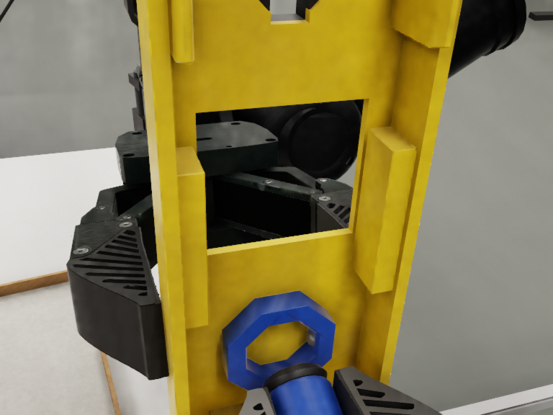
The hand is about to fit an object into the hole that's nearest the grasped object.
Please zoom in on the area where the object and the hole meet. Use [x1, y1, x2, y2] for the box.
[200, 255, 360, 415]
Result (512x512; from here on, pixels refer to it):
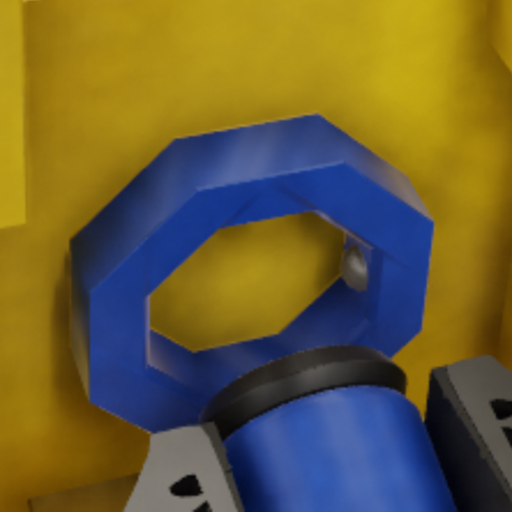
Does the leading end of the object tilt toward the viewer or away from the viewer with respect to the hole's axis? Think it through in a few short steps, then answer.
Leading end at [292, 391]
10 mm back along its center line: [325, 488]
If it were straight, that would be at [328, 469]
The difference has a component of 20.9 px away from the viewer
At about 6.63 px/mm, that's 20.9 / 6.63 = 3.2 mm
Its tail end leans asin(3.2 / 10) = 19° that way, so its leading end points toward the viewer
Final answer: Toward
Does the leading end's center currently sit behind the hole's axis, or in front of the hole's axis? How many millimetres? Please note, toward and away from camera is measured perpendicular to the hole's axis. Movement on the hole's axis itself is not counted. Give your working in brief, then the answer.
Leading end at [292, 391], hole at [262, 314]
Gap along the axis ≈ 7.3 mm
Pushed straight in, it lands at [268, 339]
Its miss has a component of 25.1 px away from the viewer
Scale that way ≈ 6.71 px/mm
Offset = 25.1 / 6.71 = 3.7 mm
Final answer: 3.7 mm behind
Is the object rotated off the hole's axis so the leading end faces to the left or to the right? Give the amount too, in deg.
6° right
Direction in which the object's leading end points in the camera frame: [-0.30, -0.75, 0.59]
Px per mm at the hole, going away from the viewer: 6.8
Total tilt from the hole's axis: 19°
